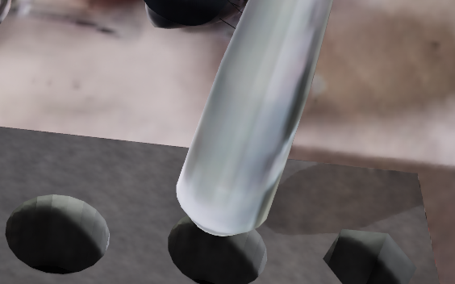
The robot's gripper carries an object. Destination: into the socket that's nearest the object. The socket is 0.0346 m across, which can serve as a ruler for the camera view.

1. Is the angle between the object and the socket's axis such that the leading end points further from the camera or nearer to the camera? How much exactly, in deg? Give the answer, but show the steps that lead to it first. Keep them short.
Leading end at [217, 214]
50 mm back along its center line: [255, 105]
If it were straight, that would be at [247, 109]
The difference has a component of 5.9 px further from the camera
At about 2.13 px/mm, that's 5.9 / 2.13 = 2.8 mm
Its tail end leans asin(2.8 / 50) = 3° that way, so its leading end points nearer to the camera
=> Nearer, 3 degrees
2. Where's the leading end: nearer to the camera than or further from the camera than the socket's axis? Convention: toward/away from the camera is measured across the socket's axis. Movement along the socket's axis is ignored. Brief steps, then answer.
Leading end at [217, 214], socket at [217, 248]
Gap along the axis ≈ 13.1 mm
Pushed straight in, it lands at [210, 239]
Its miss has a component of 6.5 px further from the camera
Scale that way ≈ 2.17 px/mm
Offset = 6.5 / 2.17 = 3.0 mm
=> Further
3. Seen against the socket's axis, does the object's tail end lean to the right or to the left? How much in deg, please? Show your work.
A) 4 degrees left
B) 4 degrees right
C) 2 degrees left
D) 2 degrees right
Leading end at [217, 214]
50 mm back along its center line: [255, 105]
If it were straight, that would be at [247, 109]
The difference has a component of 6.7 px to the right
At about 3.2 px/mm, that's 6.7 / 3.2 = 2.1 mm
Its tail end leans asin(2.1 / 50) = 2° that way, so its leading end points to the left
=> D
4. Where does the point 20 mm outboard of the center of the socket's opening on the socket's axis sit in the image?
[229, 210]
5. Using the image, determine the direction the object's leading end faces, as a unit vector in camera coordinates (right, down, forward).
[-0.26, 0.73, 0.63]
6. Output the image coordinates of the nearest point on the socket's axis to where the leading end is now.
[225, 223]
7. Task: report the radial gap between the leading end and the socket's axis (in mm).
4.5 mm
